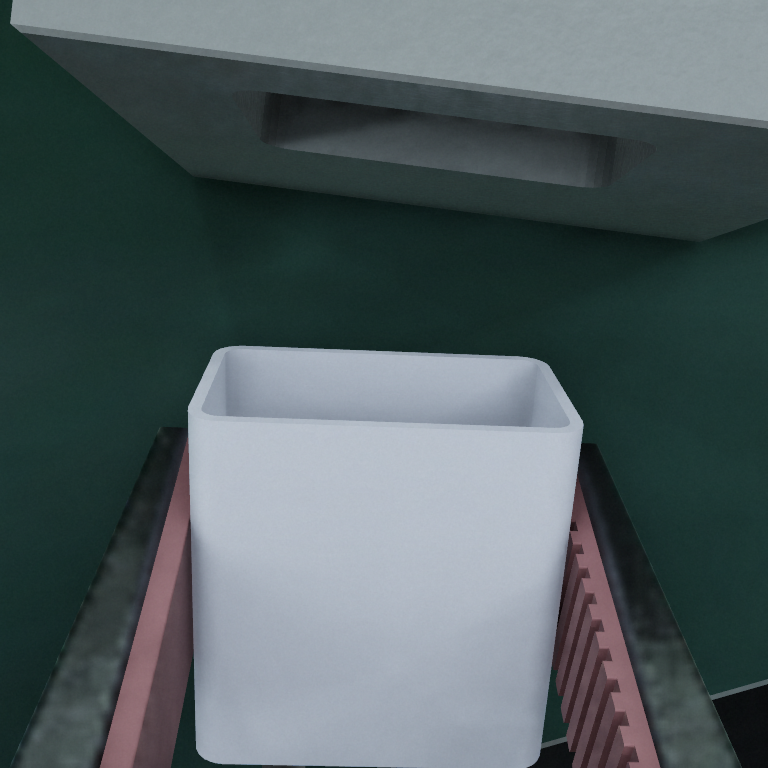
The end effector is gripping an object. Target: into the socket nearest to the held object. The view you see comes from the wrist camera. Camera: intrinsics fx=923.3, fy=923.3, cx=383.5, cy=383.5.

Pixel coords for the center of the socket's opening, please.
(438, 145)
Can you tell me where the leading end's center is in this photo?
(384, 384)
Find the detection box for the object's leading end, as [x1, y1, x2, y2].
[182, 344, 590, 434]
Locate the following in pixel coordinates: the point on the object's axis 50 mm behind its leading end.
(368, 697)
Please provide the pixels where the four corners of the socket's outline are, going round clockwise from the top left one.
(225, 86), (666, 143), (603, 190), (264, 146)
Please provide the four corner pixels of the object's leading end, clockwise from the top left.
(217, 344), (543, 357), (590, 434), (182, 419)
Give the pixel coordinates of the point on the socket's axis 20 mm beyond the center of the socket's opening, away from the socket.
(418, 297)
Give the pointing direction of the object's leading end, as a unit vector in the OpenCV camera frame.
[0.05, -0.94, -0.34]
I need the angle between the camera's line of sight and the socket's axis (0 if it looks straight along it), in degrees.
78°
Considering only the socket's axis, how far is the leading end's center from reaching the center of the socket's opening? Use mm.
32.1 mm
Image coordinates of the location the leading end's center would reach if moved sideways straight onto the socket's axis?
(407, 387)
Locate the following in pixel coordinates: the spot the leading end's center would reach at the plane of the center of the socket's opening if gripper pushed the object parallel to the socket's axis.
(416, 141)
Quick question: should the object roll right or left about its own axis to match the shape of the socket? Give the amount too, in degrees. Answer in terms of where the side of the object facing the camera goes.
left, 4°
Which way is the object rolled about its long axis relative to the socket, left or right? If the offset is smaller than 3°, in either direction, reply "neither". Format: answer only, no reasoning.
right
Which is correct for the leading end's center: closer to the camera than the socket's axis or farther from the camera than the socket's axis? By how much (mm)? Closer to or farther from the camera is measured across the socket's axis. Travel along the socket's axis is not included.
closer, 0.4 mm
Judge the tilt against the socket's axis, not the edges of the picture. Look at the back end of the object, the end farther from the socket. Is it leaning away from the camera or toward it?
Away
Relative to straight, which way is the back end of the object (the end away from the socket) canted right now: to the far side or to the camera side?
Far side
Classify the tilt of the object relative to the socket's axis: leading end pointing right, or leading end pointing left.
left
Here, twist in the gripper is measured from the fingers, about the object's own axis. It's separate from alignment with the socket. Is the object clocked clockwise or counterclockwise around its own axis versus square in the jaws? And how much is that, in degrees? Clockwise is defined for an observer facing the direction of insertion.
0°
